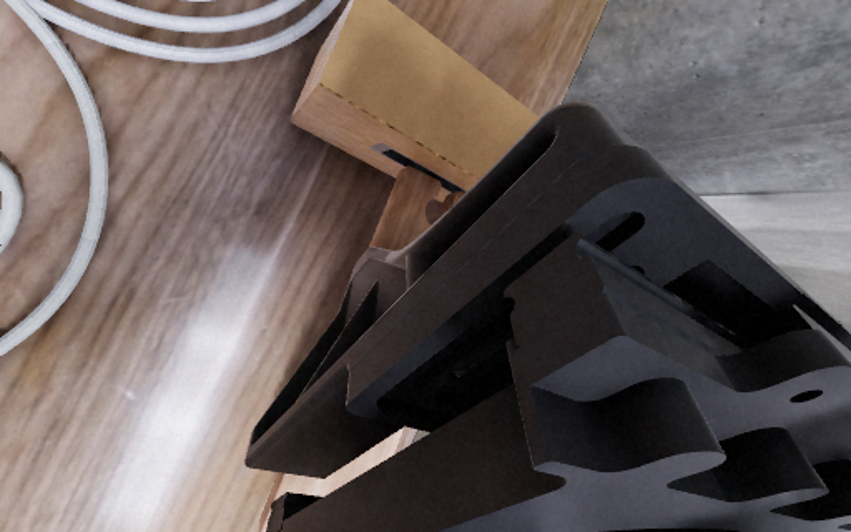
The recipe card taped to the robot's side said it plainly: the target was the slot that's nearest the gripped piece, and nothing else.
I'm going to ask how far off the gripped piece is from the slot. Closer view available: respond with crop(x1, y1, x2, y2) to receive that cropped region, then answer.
crop(350, 70, 570, 290)
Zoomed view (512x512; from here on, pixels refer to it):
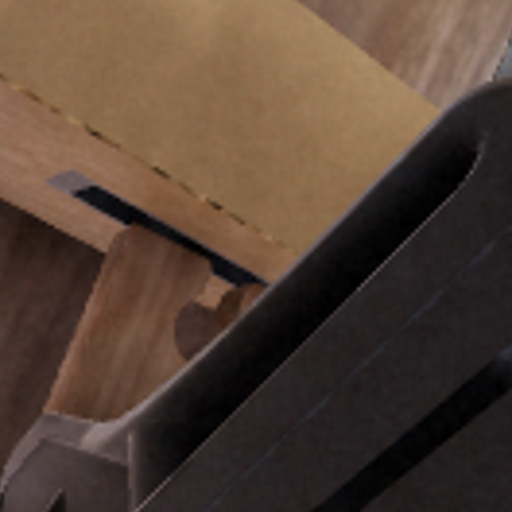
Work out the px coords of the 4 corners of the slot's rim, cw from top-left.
[68, 193], [95, 184], [282, 291], [246, 292]
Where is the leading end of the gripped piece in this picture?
[220, 274]
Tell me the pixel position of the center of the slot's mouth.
[177, 243]
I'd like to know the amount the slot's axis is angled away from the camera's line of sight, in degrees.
76 degrees
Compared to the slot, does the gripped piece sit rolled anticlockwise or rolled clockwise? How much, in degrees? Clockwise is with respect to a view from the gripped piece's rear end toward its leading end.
anticlockwise, 8 degrees
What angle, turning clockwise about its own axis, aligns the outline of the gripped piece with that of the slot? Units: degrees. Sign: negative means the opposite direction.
8
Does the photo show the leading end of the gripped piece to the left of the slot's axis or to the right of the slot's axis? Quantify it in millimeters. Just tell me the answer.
right, 9.1 mm
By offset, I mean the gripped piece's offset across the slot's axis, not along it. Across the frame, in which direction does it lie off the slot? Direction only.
right
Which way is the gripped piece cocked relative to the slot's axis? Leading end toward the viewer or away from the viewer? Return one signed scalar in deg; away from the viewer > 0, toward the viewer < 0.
2
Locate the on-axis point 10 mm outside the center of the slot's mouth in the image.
[156, 295]
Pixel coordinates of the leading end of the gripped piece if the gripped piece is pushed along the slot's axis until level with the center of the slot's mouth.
[225, 263]
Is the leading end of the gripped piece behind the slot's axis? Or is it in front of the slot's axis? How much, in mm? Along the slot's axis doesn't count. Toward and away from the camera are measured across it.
Unclear from this view: somewhere between 5.0 mm in front and 7.0 mm behind. A closer look or another angle would help.
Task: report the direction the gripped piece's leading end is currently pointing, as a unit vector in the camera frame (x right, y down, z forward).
[0.36, -0.93, 0.07]
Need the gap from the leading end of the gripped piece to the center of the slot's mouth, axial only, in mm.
2.1 mm
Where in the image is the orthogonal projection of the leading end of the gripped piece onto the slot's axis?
[173, 254]
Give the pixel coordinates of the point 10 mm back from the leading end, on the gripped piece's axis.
[200, 326]
